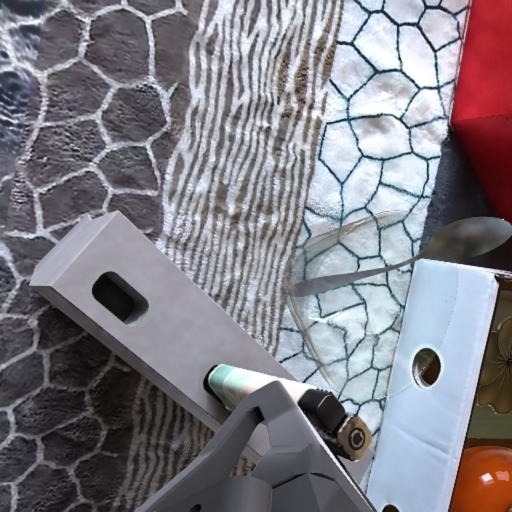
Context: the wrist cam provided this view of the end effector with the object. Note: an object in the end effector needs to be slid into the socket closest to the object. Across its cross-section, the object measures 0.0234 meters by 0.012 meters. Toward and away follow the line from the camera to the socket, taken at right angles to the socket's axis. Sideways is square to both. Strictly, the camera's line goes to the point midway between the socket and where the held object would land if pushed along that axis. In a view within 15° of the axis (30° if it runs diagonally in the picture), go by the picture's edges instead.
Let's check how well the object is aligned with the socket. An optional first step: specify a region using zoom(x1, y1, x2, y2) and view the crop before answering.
zoom(170, 260, 410, 500)
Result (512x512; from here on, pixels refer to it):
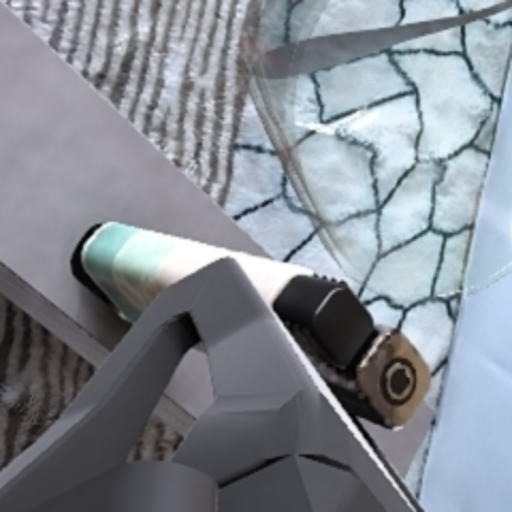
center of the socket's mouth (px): [119, 273]
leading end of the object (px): [125, 274]
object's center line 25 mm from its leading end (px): [185, 293]
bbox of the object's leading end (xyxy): [79, 222, 170, 325]
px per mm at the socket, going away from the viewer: 4.0
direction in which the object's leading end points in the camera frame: [-0.49, 0.09, 0.87]
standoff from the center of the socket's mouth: 1.8 mm
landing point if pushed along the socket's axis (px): [121, 272]
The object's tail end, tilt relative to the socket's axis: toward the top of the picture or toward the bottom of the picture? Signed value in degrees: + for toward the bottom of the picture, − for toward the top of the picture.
0
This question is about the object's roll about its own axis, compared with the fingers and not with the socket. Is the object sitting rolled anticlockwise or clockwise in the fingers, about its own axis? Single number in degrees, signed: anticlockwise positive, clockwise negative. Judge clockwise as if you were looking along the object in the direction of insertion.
2
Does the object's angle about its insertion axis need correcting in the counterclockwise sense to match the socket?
Yes.
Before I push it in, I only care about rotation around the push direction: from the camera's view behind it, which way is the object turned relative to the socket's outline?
Clockwise
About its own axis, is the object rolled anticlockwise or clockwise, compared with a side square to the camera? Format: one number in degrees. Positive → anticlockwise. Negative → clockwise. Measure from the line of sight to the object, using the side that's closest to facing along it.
-27
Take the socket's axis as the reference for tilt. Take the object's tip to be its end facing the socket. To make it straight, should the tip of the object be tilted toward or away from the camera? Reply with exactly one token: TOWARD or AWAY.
TOWARD
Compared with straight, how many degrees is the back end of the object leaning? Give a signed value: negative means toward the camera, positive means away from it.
-6°
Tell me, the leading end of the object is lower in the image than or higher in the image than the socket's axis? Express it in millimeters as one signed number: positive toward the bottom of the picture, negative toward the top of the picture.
-0.3
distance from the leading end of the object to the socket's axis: 0.5 mm
